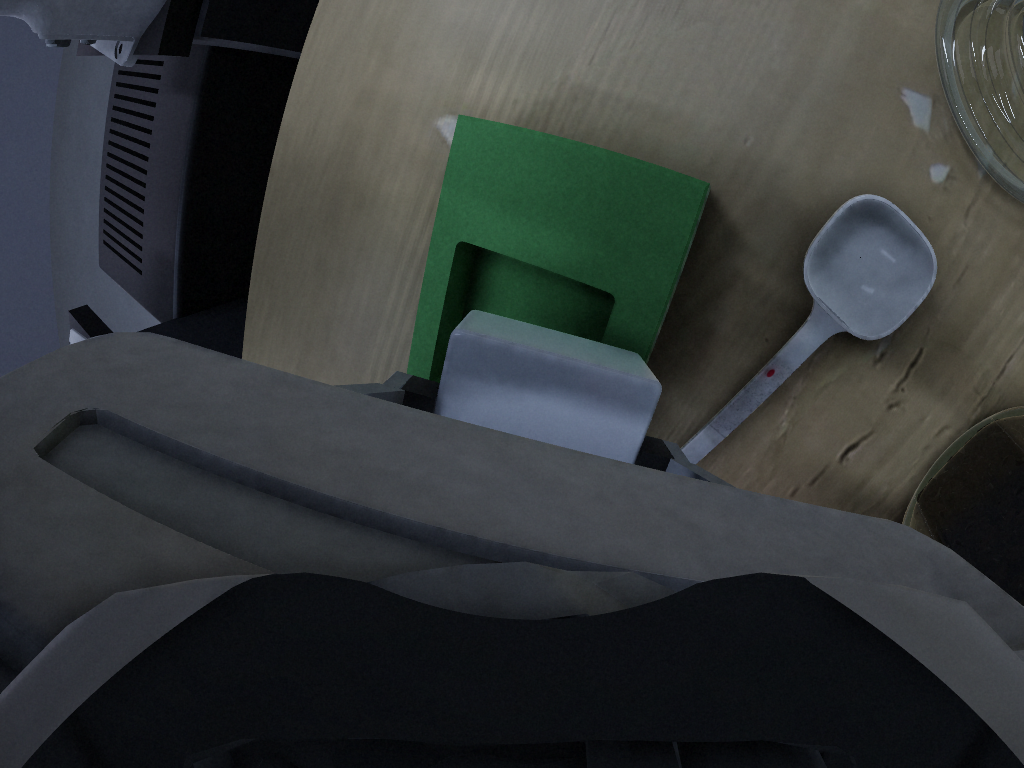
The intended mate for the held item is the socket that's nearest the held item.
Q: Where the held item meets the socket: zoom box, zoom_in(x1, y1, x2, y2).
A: zoom_in(350, 40, 910, 600)
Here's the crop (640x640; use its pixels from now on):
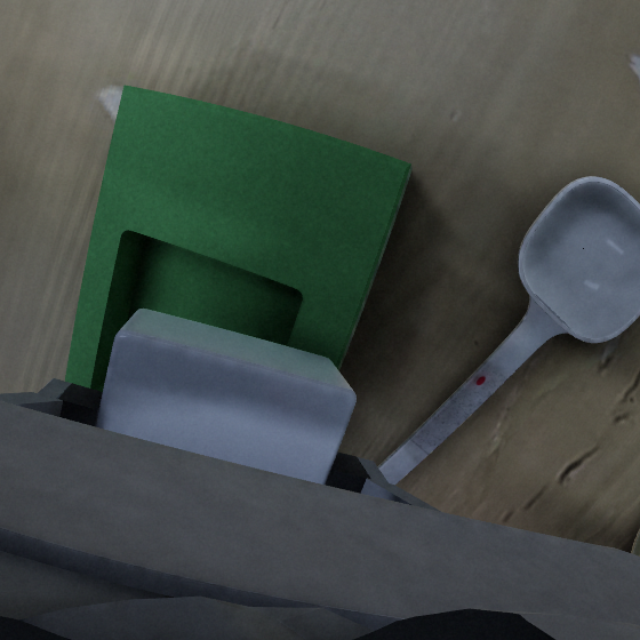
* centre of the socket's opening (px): [185, 347]
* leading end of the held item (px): [210, 425]
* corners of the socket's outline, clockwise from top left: [122, 227], [305, 292], [244, 463], [89, 392]
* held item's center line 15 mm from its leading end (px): [209, 447]
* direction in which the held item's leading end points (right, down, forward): [0.06, -0.32, 0.95]
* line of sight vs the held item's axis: 22°
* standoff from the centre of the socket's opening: 13.4 mm
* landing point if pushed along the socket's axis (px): [226, 408]
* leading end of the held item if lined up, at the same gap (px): [166, 360]

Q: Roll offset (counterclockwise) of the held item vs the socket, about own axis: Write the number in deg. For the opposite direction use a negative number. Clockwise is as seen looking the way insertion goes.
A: 2

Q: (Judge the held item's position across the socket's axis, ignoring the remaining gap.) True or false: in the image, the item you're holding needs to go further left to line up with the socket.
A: True

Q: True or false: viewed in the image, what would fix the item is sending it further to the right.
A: False

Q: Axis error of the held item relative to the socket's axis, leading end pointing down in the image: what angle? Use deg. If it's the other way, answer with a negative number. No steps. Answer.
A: 4

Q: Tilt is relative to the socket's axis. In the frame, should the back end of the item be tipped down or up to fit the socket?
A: down

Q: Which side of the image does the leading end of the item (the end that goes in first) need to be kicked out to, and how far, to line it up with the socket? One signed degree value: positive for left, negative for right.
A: -19°

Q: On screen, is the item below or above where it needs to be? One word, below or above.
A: below
